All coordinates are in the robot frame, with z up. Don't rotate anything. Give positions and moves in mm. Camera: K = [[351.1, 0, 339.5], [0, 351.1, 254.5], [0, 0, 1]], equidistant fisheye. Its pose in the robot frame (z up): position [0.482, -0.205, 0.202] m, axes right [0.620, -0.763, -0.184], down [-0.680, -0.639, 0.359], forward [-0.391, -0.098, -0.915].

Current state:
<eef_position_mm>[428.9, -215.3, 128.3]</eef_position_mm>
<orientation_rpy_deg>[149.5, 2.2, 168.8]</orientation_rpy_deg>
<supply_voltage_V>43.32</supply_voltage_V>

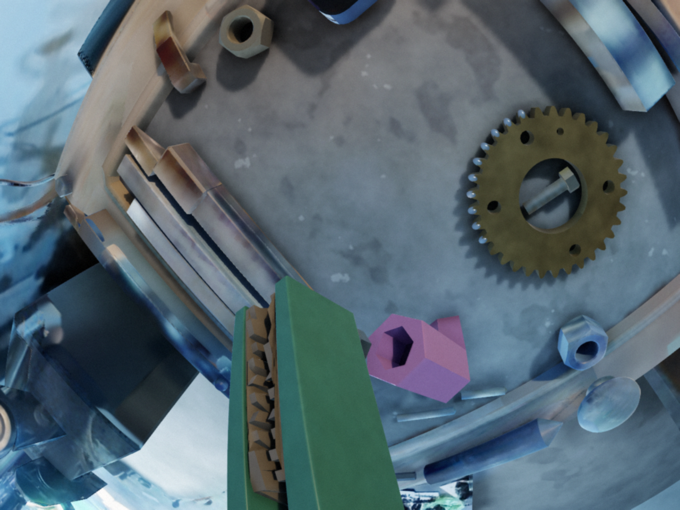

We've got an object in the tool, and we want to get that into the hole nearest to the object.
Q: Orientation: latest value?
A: [149.5, 2.2, 168.8]
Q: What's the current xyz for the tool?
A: [428.9, -215.3, 128.3]
